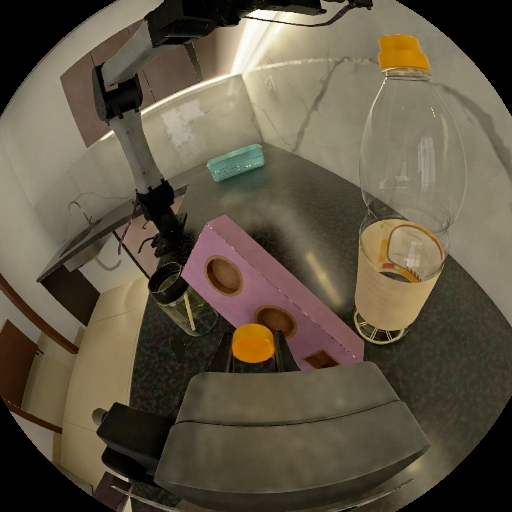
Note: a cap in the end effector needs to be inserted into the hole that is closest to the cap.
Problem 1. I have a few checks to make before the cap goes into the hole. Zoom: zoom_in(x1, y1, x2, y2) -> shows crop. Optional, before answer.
zoom_in(200, 260, 300, 360)
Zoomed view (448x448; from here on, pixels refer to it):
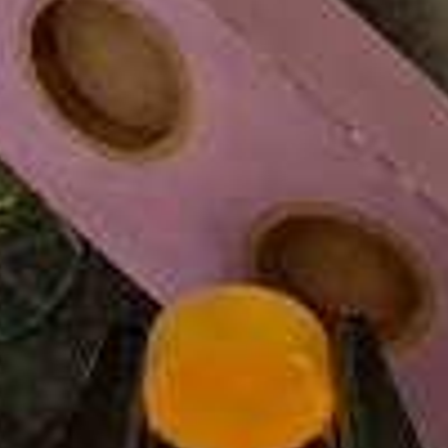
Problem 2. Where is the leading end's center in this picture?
(237, 346)
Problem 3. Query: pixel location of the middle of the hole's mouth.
(335, 284)
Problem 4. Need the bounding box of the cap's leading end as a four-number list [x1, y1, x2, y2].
[148, 281, 327, 402]
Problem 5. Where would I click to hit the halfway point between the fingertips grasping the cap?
(239, 344)
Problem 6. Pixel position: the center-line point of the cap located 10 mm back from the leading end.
(236, 392)
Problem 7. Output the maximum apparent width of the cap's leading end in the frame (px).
179 px
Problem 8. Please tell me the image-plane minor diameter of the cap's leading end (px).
120 px
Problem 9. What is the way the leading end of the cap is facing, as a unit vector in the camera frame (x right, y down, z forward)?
[0.00, -0.39, 0.92]
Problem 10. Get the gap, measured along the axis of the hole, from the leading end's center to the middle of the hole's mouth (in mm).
20.1 mm
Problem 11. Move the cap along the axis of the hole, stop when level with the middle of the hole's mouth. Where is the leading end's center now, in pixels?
(287, 268)
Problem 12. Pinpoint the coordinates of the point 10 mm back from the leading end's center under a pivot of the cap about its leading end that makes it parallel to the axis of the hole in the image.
(208, 389)
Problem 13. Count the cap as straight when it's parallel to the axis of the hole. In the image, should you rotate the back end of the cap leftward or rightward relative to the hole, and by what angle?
Leftward, 23°
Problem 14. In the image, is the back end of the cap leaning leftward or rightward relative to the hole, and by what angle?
Rightward, 23°
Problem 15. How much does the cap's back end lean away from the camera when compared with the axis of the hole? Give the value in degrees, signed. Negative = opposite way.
-12
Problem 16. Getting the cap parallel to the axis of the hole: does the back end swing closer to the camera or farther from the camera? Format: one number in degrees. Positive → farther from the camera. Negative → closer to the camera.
12
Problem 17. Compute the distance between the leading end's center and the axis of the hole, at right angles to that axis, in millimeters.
9.0 mm
